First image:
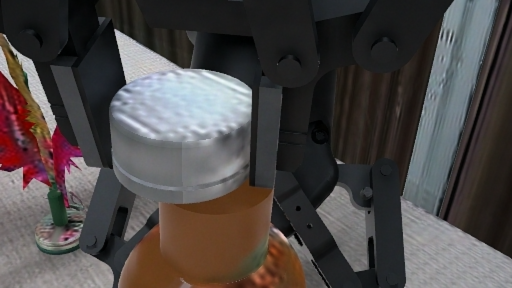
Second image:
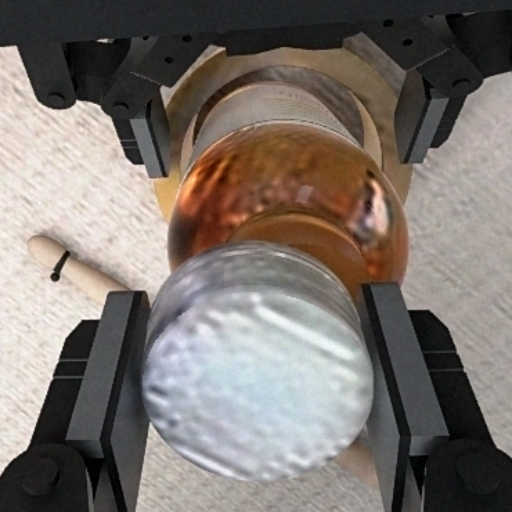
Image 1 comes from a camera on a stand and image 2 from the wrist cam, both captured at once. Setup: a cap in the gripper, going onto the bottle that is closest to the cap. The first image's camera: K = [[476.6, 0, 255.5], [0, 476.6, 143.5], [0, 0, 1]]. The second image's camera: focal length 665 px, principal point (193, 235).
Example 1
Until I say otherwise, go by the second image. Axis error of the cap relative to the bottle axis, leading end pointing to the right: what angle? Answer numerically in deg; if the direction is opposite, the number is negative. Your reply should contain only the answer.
-1

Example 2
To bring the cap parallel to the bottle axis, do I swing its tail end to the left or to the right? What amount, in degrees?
left, 1 degree

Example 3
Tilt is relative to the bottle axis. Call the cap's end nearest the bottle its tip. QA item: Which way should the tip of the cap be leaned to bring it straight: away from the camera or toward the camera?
The tip should be leaned 4° away from the camera.

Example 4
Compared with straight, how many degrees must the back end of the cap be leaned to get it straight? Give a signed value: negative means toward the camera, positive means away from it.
-4°
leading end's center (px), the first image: (186, 156)
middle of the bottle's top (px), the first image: (216, 177)
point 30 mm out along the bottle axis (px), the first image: (216, 82)
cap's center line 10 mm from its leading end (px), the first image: (184, 127)
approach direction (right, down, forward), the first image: [-0.04, 0.86, 0.51]
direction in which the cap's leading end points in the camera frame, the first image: [-0.04, 0.82, 0.57]
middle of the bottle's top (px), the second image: (298, 323)
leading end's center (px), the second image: (252, 335)
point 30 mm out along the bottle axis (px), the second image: (307, 409)
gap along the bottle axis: 5.8 mm
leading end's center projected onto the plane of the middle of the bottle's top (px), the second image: (253, 322)
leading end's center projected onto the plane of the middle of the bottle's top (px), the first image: (186, 173)

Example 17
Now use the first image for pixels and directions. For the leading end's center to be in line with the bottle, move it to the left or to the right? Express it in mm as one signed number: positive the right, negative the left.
8.7

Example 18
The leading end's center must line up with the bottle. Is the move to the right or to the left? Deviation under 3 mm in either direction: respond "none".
right
